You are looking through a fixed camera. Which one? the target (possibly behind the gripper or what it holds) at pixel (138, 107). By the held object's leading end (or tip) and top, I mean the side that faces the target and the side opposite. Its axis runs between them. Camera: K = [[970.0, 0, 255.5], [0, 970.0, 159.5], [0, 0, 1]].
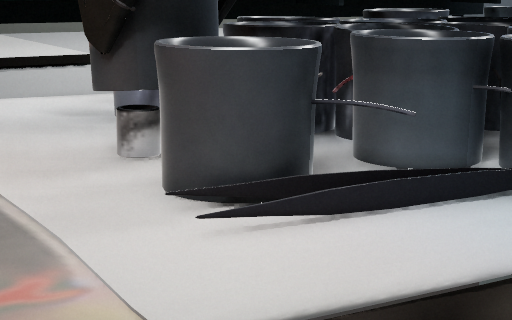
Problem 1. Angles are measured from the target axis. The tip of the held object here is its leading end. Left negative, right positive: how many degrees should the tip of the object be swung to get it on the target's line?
-2.6°

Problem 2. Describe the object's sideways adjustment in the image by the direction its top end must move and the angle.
Right, 2.6°

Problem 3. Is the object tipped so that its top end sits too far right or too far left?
left

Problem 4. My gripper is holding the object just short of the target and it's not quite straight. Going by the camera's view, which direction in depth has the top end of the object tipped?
Away from the camera

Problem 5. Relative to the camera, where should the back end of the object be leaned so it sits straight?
Toward the camera

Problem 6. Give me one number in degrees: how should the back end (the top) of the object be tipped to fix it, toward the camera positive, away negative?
+4.9°

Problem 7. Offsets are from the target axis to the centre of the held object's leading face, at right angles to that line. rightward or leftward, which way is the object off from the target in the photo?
rightward
